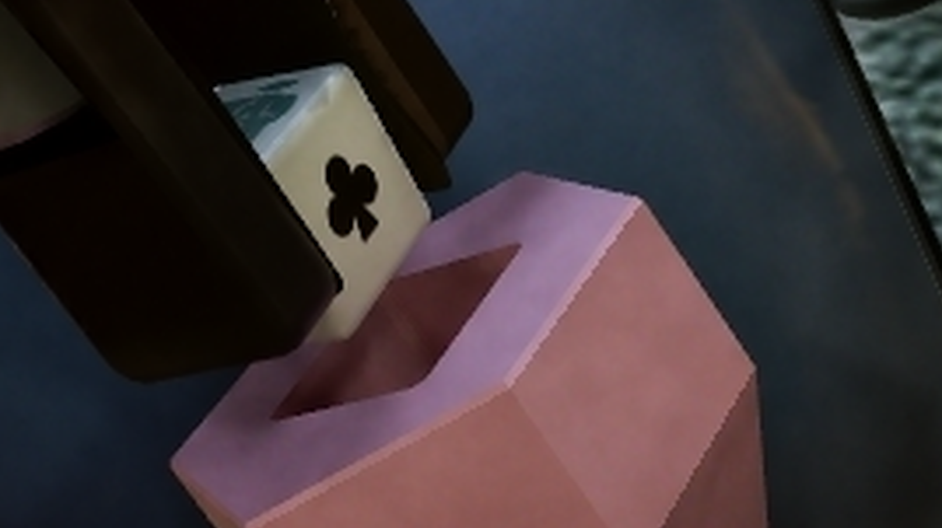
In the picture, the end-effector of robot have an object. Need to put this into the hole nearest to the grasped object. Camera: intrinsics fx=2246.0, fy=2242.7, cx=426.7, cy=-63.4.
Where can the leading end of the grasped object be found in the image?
[320, 288]
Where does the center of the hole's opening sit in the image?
[396, 331]
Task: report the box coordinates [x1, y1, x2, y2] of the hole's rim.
[260, 238, 530, 425]
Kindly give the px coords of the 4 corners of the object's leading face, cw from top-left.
[291, 236], [445, 216], [352, 346], [194, 360]
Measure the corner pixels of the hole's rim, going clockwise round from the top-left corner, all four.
[375, 284], [530, 238], [420, 386], [260, 425]
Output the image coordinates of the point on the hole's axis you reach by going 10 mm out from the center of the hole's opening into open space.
[326, 233]
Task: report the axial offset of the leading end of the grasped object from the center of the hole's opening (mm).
6.2 mm
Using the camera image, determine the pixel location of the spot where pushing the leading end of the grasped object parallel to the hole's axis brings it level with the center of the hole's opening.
[363, 348]
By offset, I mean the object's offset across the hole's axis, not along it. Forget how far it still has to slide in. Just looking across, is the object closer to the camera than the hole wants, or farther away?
farther away
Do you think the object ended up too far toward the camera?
No
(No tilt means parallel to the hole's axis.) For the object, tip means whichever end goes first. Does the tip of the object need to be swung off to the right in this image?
Yes.
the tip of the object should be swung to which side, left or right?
right
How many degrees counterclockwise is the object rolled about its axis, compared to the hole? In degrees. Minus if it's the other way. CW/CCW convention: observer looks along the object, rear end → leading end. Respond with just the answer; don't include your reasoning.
+2
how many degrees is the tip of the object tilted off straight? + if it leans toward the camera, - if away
-8°
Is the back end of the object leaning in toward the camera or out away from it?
toward
